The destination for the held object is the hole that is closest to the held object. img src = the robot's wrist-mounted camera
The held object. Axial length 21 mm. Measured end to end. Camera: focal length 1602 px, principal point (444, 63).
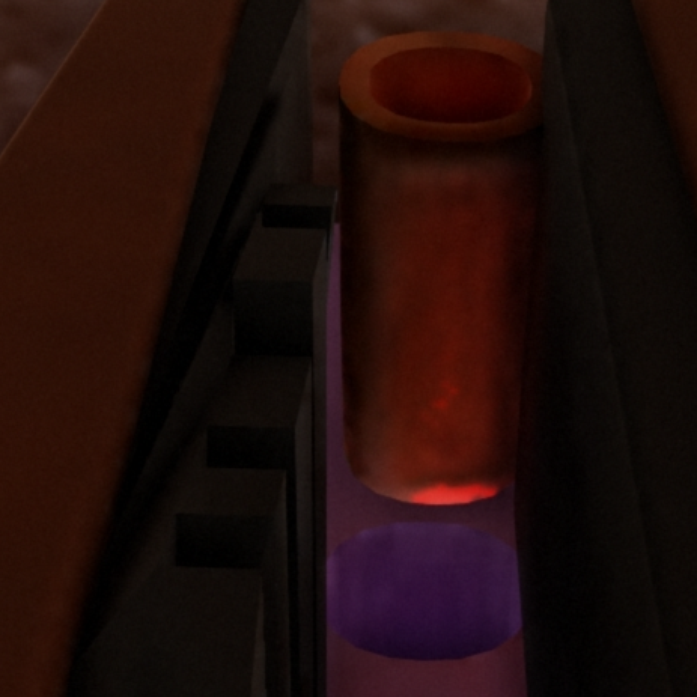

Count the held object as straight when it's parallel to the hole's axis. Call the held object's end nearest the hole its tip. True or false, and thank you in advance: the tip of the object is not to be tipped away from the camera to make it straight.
True
